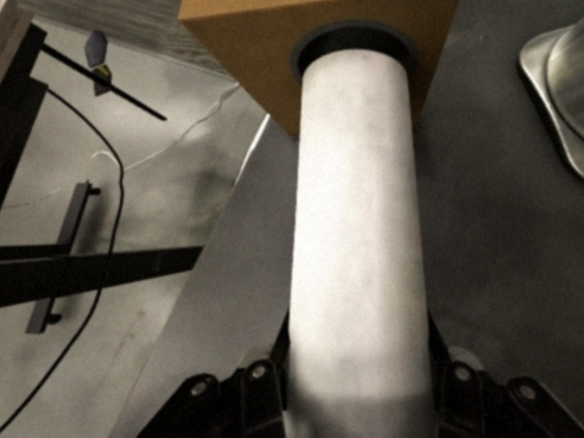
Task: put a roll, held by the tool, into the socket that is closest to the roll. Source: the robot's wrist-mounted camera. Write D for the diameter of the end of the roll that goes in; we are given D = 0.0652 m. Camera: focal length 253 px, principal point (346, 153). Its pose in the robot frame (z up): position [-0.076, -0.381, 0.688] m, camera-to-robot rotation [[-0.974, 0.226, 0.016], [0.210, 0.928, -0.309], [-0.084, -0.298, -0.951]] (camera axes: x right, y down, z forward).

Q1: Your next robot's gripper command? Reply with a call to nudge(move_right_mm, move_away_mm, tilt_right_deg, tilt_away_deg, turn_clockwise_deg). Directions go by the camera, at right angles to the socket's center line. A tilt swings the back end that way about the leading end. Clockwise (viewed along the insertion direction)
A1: nudge(-0.4, -2.8, 1, 0, 0)

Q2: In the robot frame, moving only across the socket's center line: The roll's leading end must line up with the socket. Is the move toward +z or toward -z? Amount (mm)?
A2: 2.9 mm +z

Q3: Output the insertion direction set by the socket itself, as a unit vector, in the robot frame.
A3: [-0.19, -0.98, 0.00]

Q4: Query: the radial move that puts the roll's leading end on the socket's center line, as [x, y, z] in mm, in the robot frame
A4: [0.3, -0.1, 2.9]

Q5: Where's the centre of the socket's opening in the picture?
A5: (353, 69)

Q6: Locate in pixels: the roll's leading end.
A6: (354, 84)

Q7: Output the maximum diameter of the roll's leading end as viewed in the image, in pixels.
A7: 104

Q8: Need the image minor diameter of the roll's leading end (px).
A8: 60

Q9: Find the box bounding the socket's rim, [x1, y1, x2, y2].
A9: [297, 26, 409, 97]

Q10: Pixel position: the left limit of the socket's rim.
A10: (298, 72)

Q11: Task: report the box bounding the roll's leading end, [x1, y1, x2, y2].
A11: [303, 48, 406, 108]

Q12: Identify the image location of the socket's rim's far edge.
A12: (354, 98)

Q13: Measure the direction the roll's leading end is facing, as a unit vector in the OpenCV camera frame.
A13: [0.00, -0.95, 0.30]

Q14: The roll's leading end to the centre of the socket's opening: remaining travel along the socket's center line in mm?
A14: 8.5 mm

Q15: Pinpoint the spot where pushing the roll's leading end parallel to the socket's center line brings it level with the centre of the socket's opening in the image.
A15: (354, 72)

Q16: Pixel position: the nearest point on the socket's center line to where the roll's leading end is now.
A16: (353, 81)

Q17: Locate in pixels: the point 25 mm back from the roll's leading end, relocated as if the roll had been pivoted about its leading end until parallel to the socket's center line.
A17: (356, 120)

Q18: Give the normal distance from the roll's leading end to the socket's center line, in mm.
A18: 2.9
